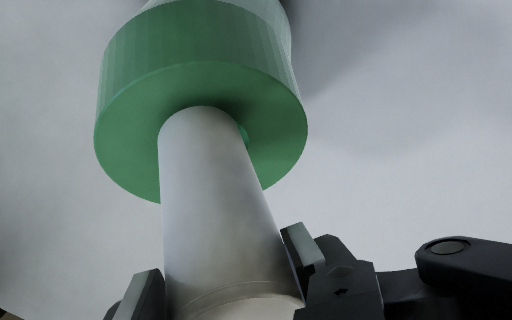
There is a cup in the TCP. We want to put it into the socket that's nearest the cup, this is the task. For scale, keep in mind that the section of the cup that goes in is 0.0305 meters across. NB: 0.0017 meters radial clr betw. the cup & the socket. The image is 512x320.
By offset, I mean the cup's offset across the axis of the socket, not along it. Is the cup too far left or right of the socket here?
left
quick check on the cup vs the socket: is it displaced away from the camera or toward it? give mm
toward the camera, 11 mm
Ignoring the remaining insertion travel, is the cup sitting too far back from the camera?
No.
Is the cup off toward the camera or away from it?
toward
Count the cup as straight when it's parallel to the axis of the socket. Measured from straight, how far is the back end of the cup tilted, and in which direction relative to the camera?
8°, toward the camera
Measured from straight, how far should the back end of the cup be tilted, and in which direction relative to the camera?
8°, away from the camera
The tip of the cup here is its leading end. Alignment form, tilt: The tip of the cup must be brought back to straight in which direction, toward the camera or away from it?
The tip must be brought back 8° toward the camera.
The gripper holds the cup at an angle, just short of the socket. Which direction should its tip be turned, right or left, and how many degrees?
Right, 4 degrees
